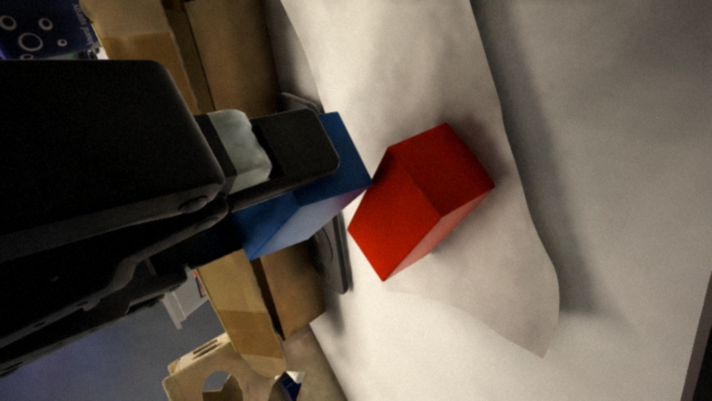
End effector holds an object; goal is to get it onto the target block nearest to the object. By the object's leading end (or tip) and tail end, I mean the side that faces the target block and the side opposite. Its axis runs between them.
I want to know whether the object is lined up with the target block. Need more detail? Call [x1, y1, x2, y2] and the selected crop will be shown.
[110, 0, 510, 400]
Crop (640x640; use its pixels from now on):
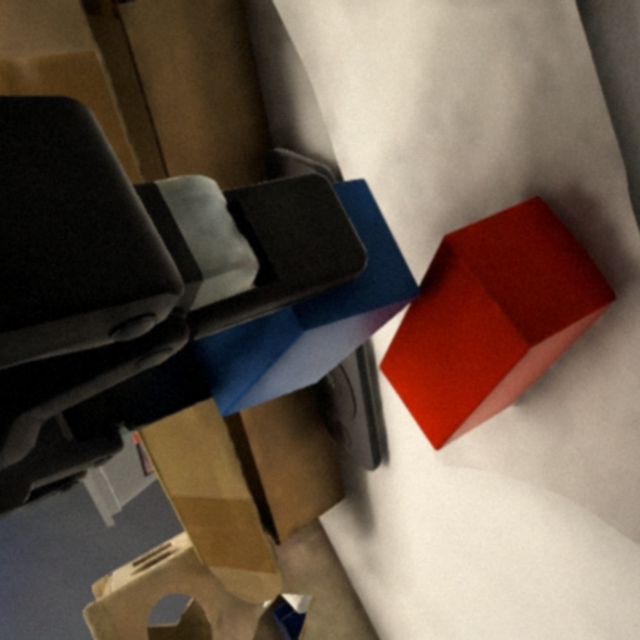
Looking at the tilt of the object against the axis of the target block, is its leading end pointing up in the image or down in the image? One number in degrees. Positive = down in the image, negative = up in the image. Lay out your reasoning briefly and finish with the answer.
Leading end at (338, 293)
10 mm back along its center line: (303, 303)
If it were straight, that would be at (302, 308)
The difference has a component of 4.5 px up in the image
At about 4.25 px/mm, that's 4.5 / 4.25 = 1.1 mm
Its tail end leans asin(1.1 / 10) = 6° that way, so its leading end points down in the image
=> 6
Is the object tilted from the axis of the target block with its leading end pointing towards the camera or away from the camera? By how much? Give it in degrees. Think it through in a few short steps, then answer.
Leading end at (338, 293)
10 mm back along its center line: (303, 303)
If it were straight, that would be at (302, 308)
The difference has a component of 2.2 px towards the camera
At about 1.53 px/mm, that's 2.2 / 1.53 = 1.4 mm
Its tail end leans asin(1.4 / 10) = 8° that way, so its leading end points away from the camera
=> 8 deg away
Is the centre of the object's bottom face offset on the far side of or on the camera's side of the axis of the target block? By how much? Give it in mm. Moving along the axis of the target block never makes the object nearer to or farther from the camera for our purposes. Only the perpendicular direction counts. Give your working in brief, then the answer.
Leading end at (338, 293), target block at (438, 359)
Gap along the axis ≈ 7.5 mm
Pushed straight on, it lands at (363, 282)
Its miss has a component of 33.6 px away from the camera
Scale that way ≈ 1.96 px/mm
Offset = 33.6 / 1.96 = 17.1 mm
=> 17.1 mm to the far side
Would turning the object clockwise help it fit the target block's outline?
No.
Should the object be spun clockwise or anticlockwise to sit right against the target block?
anticlockwise
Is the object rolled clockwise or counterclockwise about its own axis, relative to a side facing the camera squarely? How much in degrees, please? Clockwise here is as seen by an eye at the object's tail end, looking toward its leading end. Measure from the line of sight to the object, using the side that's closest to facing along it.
17 deg counterclockwise
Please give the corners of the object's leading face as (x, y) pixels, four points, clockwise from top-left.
(365, 175), (424, 293), (317, 382), (276, 293)
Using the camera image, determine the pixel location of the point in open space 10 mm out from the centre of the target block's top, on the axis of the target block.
(403, 378)
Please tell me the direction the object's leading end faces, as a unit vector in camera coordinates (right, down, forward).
[0.77, -0.26, 0.58]
